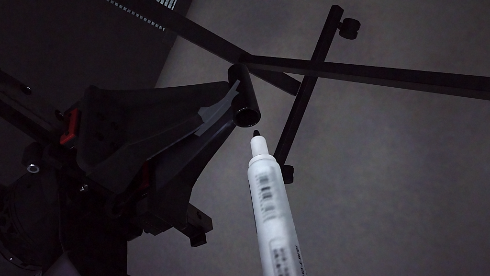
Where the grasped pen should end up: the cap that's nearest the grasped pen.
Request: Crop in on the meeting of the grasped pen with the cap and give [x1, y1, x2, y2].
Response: [190, 90, 290, 190]
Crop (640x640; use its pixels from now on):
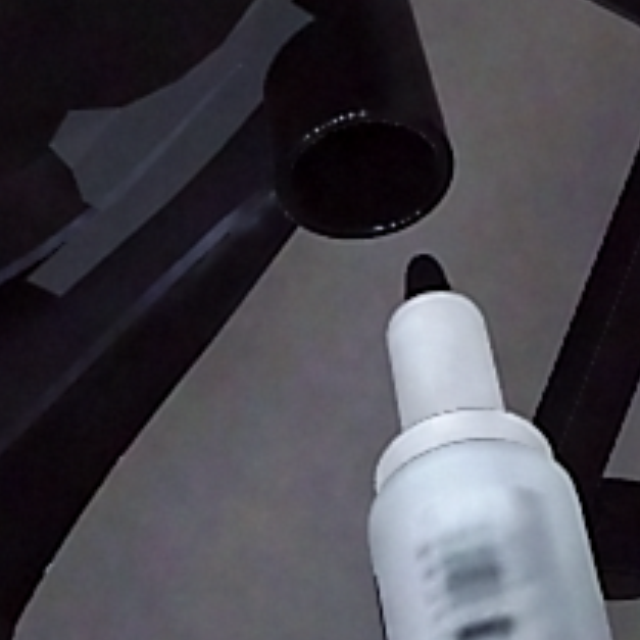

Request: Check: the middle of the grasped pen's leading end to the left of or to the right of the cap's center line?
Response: right

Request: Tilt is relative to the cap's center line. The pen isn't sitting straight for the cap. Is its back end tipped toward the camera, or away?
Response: Toward

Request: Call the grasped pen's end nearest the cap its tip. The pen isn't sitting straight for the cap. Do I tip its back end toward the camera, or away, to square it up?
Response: Away

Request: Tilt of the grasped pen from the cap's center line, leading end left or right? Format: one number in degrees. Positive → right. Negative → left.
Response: +1

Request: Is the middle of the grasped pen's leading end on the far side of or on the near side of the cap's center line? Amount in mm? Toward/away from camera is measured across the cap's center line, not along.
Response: far side, 2.5 mm

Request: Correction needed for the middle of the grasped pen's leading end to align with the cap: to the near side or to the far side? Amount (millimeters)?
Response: near side, 2.5 mm

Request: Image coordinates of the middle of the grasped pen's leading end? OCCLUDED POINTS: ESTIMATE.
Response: (421, 258)

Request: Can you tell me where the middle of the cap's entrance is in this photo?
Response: (365, 179)

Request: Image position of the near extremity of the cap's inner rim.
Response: (353, 126)

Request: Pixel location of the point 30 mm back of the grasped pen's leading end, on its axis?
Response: (479, 546)

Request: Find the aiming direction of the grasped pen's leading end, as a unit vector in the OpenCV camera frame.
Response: [-0.12, -0.68, 0.73]

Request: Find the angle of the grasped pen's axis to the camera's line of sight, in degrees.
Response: 43°

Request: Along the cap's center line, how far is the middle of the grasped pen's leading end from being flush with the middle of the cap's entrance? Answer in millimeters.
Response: 7.2 mm

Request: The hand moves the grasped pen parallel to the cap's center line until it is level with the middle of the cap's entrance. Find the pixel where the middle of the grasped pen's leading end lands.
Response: (406, 192)
